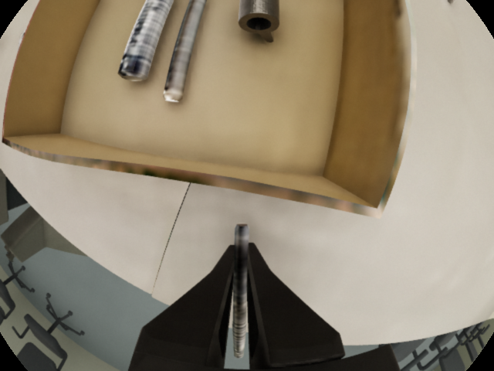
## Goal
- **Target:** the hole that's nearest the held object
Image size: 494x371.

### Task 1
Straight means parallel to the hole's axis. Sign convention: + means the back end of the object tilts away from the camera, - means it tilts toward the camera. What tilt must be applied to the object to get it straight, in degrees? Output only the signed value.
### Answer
+3.6

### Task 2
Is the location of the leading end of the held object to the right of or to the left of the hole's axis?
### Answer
Left

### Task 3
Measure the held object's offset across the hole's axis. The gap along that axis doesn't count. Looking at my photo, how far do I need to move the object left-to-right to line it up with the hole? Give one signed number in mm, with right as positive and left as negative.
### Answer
+4.9 mm
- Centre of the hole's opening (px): (258, 24)
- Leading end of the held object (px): (242, 224)
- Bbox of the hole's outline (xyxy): [246, 17, 271, 30]
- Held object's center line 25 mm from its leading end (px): (240, 262)
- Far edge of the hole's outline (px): (258, 30)
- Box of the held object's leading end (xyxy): [235, 222, 248, 226]
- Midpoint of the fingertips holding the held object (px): (241, 251)
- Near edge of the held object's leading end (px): (241, 226)
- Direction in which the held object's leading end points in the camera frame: [0.04, -0.99, -0.15]
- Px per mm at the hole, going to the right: 1.8
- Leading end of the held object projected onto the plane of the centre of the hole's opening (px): (250, 23)
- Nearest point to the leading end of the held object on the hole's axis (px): (250, 224)
